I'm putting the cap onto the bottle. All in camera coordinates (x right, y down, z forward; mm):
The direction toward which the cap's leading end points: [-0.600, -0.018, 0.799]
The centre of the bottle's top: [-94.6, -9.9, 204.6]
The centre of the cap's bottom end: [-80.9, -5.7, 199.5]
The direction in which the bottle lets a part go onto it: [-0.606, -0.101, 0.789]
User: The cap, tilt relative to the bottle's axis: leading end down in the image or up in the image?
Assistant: Down
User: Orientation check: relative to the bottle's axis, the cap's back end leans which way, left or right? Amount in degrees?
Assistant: 0°
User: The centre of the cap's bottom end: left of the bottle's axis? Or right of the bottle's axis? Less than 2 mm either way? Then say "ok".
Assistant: Right
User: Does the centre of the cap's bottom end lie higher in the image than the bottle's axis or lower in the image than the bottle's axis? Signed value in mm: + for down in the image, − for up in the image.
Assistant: 3.4
